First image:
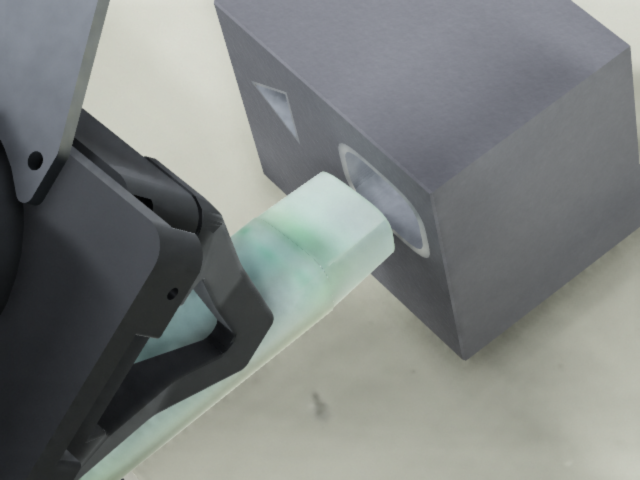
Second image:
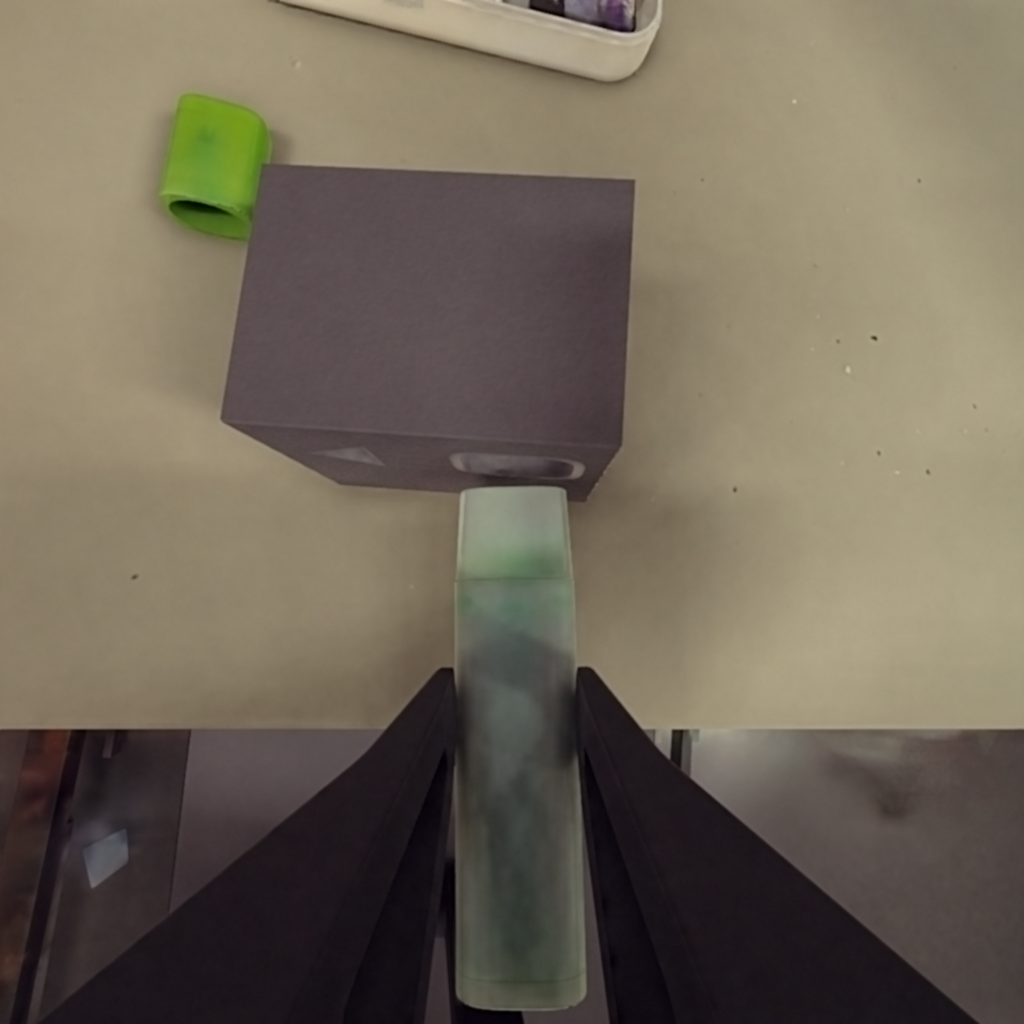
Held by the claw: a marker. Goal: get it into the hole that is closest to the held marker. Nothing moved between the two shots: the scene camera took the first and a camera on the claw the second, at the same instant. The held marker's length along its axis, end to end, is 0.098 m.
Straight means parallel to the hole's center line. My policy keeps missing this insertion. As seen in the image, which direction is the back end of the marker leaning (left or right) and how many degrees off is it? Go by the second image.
Right, 5 degrees
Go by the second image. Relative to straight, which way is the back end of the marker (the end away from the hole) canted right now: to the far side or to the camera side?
Camera side
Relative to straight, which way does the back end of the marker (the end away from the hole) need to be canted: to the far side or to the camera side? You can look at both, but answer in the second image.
Far side
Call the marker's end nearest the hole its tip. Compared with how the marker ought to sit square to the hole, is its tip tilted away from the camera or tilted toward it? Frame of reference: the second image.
Away from the camera
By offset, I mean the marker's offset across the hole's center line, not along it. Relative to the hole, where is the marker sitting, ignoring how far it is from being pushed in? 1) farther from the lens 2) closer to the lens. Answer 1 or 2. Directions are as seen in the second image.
2
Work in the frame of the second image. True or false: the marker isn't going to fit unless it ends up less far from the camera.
False
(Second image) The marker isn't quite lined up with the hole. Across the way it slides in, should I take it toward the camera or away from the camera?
away
